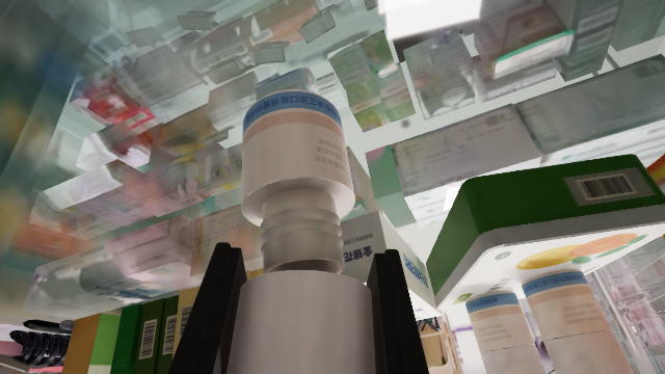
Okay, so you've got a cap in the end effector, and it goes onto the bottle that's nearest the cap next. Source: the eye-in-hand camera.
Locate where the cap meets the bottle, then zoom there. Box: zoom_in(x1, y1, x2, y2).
zoom_in(230, 174, 430, 374)
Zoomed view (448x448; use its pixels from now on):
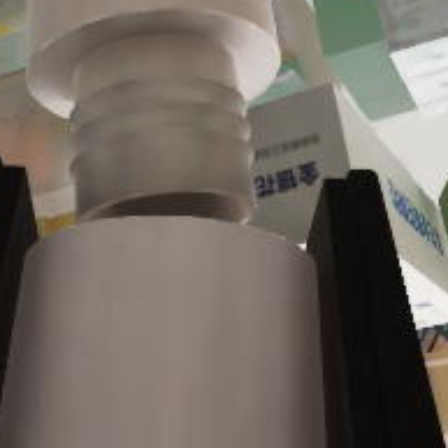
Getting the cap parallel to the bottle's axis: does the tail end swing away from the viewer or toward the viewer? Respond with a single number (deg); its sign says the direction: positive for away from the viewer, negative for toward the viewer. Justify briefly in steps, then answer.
If it were straight, the cap would be seen about 76° from end-on
It's seen about 72° from end-on
Its tail end leans 76 - 72 = 4° toward the viewer, so its leading end points away from the viewer
Final answer: 4
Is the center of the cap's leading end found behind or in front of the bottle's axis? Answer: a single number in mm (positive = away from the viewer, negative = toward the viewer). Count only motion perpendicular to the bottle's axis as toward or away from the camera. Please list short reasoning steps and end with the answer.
Leading end at (171, 269), bottle at (167, 220)
Gap along the axis ≈ 7.0 mm
Pushed straight on, it lands at (168, 220)
Its miss has a component of 0.2 px away from the viewer
Scale that way ≈ 2.16 px/mm
Offset = 0.2 / 2.16 = 0.1 mm
Final answer: 0.1
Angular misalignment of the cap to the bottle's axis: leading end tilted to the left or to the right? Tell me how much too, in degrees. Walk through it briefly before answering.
Leading end at (171, 269)
20 mm back along its center line: (163, 429)
If it were straight, that would be at (184, 429)
The difference has a component of 21.1 px to the left
At about 8.03 px/mm, that's 21.1 / 8.03 = 2.6 mm
Its tail end leans asin(2.6 / 20) = 7° that way, so its leading end points to the right
Final answer: 7° right
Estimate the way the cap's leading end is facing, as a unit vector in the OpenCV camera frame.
[0.01, -0.82, 0.58]
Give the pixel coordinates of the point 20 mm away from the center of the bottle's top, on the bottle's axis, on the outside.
(179, 370)
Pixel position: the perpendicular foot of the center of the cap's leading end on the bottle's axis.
(171, 269)
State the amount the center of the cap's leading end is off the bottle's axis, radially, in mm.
0.1
